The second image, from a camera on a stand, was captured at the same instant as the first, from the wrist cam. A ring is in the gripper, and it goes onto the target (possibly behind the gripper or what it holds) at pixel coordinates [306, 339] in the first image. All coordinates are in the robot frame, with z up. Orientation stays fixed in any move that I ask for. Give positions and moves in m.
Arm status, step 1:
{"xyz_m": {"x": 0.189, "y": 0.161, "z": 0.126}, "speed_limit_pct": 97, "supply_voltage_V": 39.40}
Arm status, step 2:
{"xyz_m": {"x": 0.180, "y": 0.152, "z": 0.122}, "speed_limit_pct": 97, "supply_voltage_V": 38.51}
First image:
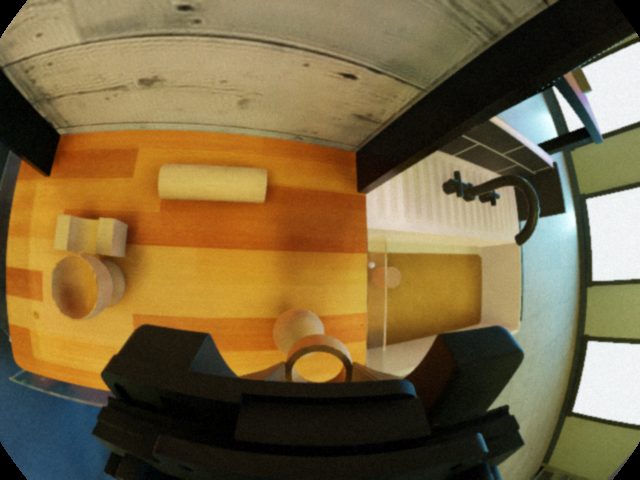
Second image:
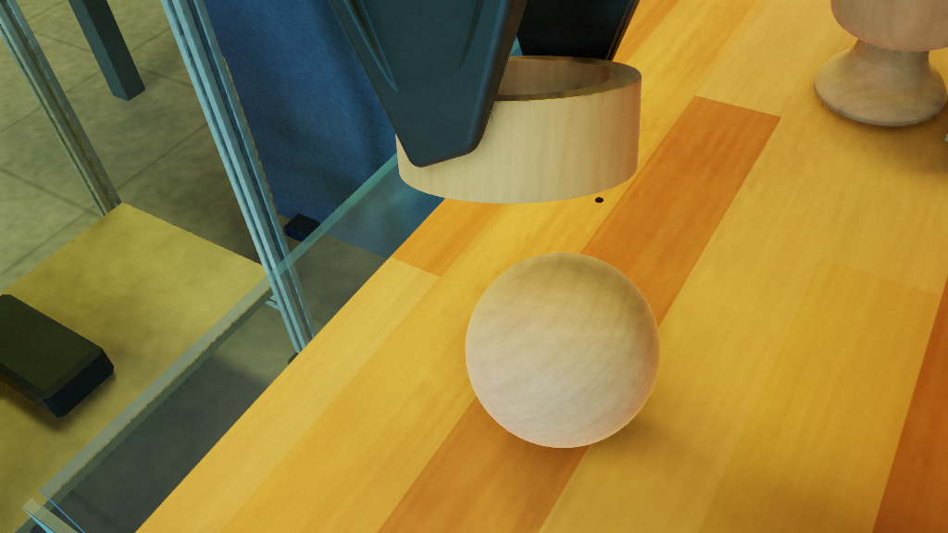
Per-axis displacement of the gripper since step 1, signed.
{"x": -0.009, "y": -0.009, "z": -0.004}
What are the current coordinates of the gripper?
{"x": 0.180, "y": 0.152, "z": 0.122}
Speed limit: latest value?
97%
